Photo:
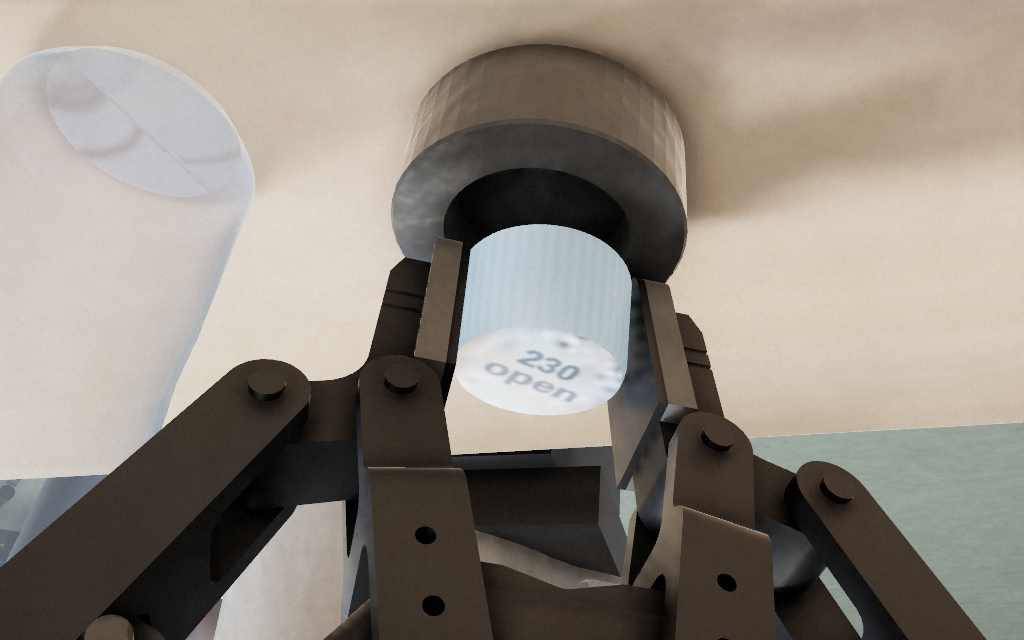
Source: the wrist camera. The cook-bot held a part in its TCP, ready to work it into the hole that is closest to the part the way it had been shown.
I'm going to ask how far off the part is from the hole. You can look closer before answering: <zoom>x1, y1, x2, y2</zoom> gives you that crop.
<zoom>410, 90, 770, 450</zoom>
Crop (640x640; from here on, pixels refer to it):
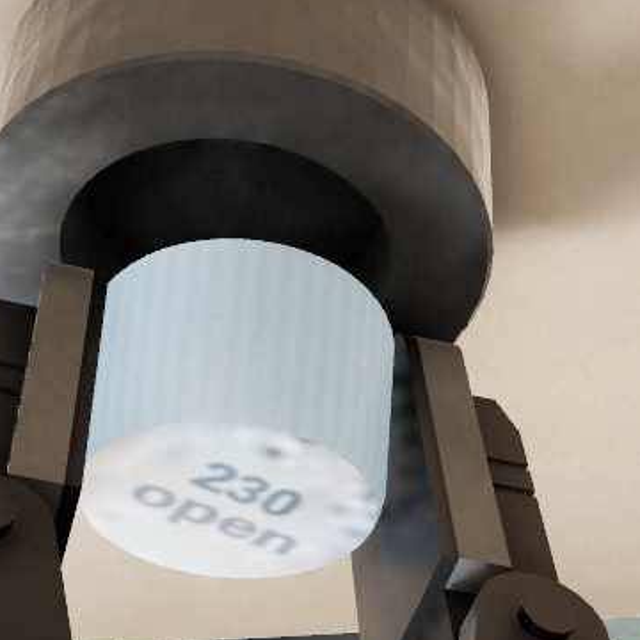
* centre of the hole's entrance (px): [225, 264]
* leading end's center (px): [240, 335]
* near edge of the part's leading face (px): [252, 235]
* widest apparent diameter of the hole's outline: 336 px
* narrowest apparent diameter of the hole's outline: 229 px
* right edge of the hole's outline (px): [392, 281]
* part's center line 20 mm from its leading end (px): [227, 488]
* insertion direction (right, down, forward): [0.10, -0.79, 0.60]
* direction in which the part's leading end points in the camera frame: [0.09, -0.82, 0.56]
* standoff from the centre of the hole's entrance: 3.0 mm
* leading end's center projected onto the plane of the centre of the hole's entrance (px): [242, 315]

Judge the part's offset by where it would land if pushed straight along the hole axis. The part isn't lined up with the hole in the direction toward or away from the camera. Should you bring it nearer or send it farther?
Nearer

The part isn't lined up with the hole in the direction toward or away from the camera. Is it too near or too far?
Too far

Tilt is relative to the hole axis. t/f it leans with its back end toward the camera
false

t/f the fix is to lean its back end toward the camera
true
